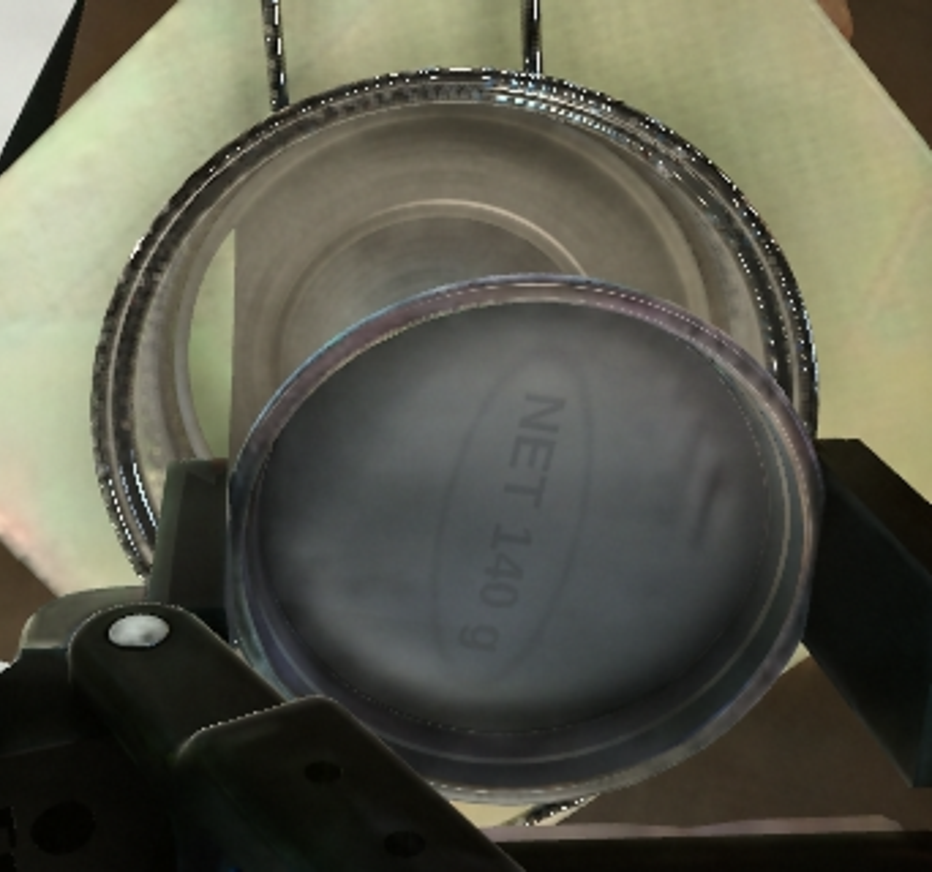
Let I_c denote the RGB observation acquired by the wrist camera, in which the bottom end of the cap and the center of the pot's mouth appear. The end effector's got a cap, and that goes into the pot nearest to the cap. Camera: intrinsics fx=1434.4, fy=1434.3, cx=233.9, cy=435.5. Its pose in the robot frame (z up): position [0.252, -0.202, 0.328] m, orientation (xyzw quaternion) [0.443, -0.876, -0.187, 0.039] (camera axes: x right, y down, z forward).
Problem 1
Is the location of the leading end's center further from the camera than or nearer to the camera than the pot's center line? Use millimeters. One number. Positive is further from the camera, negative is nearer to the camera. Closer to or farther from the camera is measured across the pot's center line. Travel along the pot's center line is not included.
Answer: -0.5
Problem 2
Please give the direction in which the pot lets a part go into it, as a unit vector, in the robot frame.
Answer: [0.00, 0.00, -1.00]
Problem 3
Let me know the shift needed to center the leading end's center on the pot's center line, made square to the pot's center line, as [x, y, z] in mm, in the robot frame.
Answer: [2.4, 6.0, 0.0]
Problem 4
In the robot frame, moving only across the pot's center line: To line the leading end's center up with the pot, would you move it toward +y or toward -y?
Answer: +y
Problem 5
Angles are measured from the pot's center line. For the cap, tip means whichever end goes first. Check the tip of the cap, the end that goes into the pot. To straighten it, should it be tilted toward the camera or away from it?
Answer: Away from it
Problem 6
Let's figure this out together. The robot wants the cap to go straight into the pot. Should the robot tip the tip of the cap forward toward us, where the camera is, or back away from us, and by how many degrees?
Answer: Back away from us, 3.6 degrees.
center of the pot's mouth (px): (443, 434)
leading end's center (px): (509, 527)
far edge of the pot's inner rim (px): (489, 730)
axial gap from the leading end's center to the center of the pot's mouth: 33.9 mm
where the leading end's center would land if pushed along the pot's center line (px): (489, 424)
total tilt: 3.8°
